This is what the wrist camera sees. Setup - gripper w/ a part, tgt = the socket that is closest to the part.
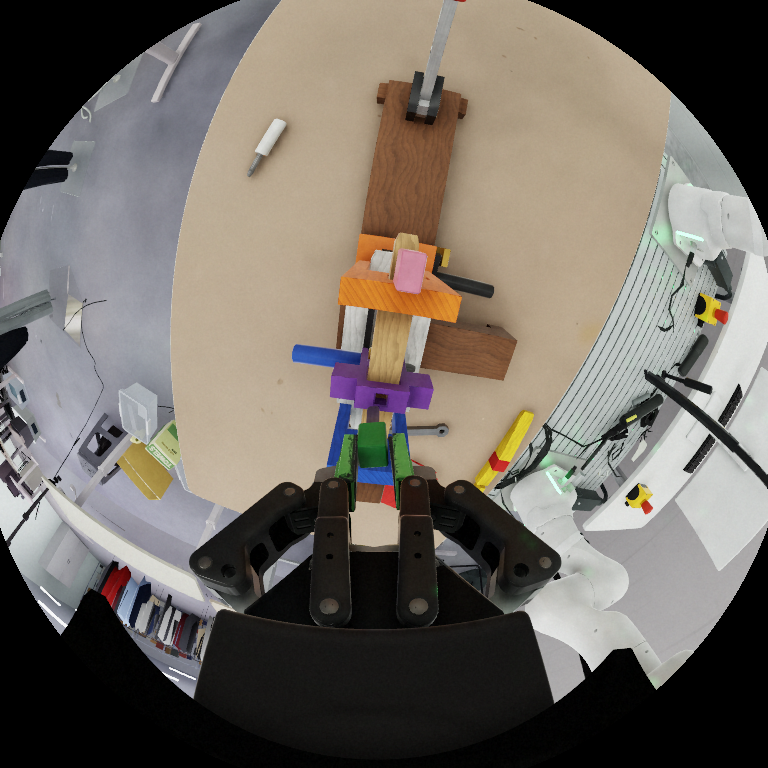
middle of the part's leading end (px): (373, 409)
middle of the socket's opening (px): (381, 400)
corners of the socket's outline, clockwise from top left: (375, 393), (389, 395), (387, 406), (373, 405)
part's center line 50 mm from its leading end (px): (372, 455)
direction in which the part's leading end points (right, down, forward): [-0.02, -0.42, 0.91]
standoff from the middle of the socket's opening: 1.1 mm
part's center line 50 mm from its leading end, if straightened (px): (371, 461)
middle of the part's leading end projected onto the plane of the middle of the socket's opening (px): (373, 408)

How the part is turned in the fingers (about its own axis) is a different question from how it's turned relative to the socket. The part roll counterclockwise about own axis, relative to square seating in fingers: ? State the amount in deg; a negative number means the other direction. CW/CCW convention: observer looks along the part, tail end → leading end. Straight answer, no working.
6

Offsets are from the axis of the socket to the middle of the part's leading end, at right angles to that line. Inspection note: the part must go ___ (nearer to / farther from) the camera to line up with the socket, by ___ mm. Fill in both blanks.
Nearer to, 6.7 mm

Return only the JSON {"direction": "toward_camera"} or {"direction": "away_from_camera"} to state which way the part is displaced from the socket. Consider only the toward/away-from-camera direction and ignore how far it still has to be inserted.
{"direction": "away_from_camera"}

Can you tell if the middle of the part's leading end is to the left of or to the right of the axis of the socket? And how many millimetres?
left, 4.9 mm

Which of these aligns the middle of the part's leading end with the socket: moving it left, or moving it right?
right

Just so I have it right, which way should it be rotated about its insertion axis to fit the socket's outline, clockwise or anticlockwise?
Clockwise

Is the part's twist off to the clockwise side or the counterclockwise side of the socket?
counterclockwise

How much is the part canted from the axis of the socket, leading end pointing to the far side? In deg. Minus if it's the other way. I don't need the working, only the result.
5

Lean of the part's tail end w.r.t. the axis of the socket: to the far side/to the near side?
near side

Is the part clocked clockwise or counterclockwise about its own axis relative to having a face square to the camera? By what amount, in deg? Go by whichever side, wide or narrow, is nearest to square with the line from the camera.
counterclockwise, 7 degrees
